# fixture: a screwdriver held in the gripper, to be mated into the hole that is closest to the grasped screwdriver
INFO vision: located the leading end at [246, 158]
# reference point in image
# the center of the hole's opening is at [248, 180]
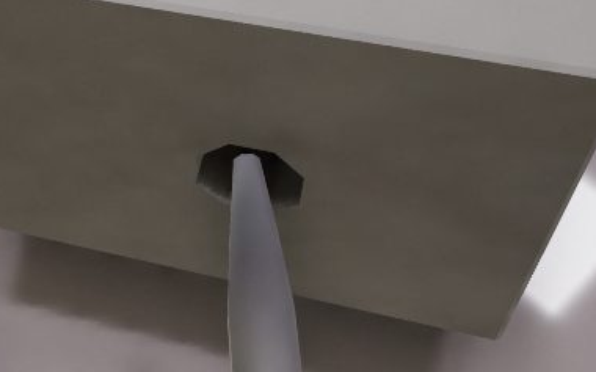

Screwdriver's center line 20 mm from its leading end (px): [262, 334]
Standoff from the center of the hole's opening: 4.0 mm
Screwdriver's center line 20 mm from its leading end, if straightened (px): [202, 325]
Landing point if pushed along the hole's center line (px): [253, 128]
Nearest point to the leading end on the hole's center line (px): [240, 209]
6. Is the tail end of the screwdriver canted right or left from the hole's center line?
Right
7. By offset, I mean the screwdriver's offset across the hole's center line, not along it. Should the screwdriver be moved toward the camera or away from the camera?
away from the camera
